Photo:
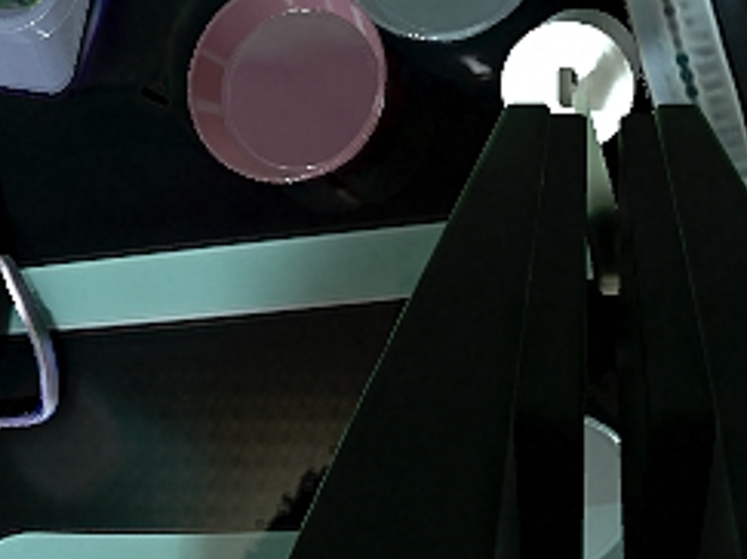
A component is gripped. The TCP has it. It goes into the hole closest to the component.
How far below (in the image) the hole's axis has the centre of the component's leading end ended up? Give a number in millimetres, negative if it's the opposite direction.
3.3
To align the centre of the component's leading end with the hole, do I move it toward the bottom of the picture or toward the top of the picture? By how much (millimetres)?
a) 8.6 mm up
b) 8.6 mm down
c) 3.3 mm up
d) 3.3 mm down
c
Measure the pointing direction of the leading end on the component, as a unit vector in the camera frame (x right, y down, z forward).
[0.01, -0.25, 0.97]
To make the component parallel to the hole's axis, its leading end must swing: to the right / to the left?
right
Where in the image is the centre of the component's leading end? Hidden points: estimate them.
[581, 109]
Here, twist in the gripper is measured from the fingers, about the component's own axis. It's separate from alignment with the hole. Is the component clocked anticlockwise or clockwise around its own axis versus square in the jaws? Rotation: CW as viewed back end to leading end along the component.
anticlockwise
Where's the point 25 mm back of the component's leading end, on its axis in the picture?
[584, 124]
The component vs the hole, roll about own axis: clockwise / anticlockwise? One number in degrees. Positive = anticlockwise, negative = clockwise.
10
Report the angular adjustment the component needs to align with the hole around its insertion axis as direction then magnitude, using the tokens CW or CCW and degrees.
CW 10
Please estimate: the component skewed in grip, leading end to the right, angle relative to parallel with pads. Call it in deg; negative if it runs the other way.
-2
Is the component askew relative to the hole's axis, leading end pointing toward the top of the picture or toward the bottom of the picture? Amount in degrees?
5° down
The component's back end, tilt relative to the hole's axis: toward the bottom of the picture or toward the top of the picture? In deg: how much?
5° up
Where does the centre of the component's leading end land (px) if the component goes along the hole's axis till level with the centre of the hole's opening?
[584, 102]
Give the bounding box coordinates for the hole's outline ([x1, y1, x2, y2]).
[557, 66, 577, 108]
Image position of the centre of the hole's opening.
[567, 87]
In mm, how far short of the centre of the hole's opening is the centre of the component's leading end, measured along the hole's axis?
Unclear when looking along the axis: probably 0 to 15 mm. A side view would help.
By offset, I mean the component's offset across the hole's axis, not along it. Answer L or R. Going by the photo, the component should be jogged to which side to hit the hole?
L
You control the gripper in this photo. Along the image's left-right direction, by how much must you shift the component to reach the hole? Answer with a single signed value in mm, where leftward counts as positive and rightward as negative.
+3.9 mm
